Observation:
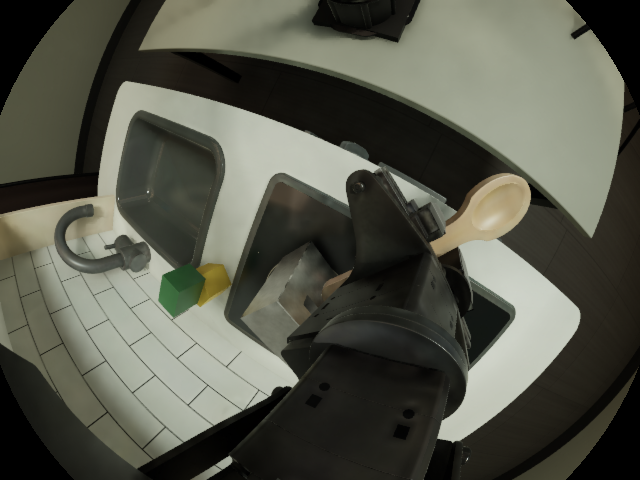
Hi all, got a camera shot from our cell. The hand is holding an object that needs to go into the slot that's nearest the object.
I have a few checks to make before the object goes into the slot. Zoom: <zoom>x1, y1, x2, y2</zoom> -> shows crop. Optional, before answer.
<zoom>260, 260, 360, 360</zoom>
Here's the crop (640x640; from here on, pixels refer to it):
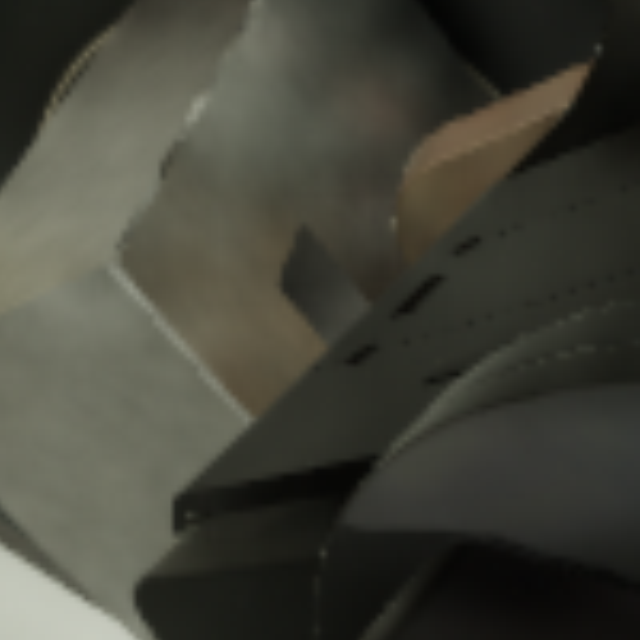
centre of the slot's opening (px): [355, 331]
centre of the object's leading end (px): [415, 246]
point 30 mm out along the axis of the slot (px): [612, 217]
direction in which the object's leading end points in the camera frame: [-0.80, 0.47, 0.37]
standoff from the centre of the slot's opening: 0.0049 m
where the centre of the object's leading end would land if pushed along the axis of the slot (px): [378, 263]
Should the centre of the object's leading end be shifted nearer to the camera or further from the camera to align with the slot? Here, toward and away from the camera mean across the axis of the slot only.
nearer
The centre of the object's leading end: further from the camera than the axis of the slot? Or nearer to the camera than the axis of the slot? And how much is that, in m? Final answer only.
0.0106 m further
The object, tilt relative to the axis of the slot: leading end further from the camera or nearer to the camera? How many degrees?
1° further
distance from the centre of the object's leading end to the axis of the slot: 0.0120 m
